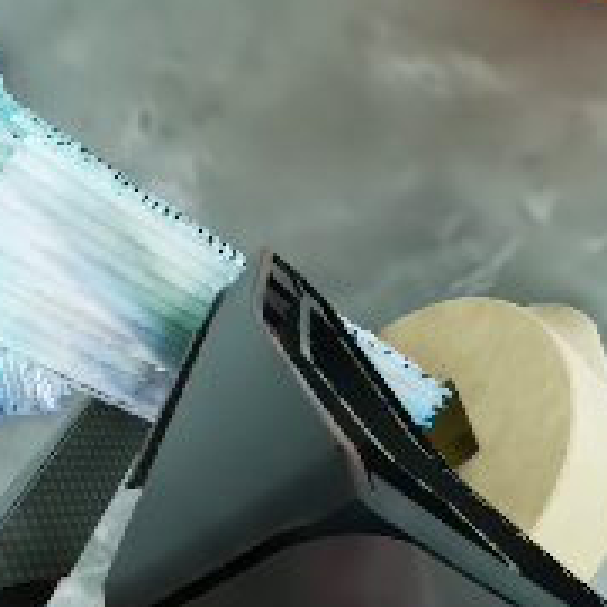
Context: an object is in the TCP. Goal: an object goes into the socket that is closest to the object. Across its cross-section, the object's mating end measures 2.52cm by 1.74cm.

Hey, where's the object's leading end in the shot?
(388, 428)
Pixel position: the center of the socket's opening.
(406, 454)
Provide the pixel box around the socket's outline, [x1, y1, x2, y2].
[339, 376, 483, 533]
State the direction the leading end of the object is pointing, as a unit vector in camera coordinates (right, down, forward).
[0.57, 0.54, 0.62]
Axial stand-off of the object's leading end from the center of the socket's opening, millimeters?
3 mm
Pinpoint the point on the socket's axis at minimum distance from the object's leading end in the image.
(395, 446)
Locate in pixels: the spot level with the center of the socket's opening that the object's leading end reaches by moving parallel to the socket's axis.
(399, 436)
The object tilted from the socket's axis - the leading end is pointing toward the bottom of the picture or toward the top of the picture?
Up
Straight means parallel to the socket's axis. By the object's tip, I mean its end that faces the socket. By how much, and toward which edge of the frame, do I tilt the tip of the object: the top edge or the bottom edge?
6° toward the bottom edge
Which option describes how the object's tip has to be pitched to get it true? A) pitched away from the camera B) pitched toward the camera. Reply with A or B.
B
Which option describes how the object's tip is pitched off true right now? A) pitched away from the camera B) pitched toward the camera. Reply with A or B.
A
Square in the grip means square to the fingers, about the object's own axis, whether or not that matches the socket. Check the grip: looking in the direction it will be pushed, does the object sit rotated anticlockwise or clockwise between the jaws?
It sits rotated anticlockwise between the jaws.
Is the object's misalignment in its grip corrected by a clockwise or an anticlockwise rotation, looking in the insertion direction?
Clockwise
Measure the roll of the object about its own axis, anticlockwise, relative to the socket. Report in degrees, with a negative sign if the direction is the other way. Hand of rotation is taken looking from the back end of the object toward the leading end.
21
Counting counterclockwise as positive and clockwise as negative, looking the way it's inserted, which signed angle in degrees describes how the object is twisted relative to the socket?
21°
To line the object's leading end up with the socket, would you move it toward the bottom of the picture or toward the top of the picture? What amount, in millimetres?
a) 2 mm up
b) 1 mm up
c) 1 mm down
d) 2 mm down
d
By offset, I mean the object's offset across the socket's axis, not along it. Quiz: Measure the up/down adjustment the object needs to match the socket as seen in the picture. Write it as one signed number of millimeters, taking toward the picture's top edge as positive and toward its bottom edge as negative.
-2 mm
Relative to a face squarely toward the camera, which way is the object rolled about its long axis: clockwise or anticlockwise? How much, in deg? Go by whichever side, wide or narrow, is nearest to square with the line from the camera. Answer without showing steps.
Clockwise, 12 deg
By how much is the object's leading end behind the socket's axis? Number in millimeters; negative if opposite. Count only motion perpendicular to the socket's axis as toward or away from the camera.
4
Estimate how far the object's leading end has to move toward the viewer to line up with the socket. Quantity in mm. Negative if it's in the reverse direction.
4
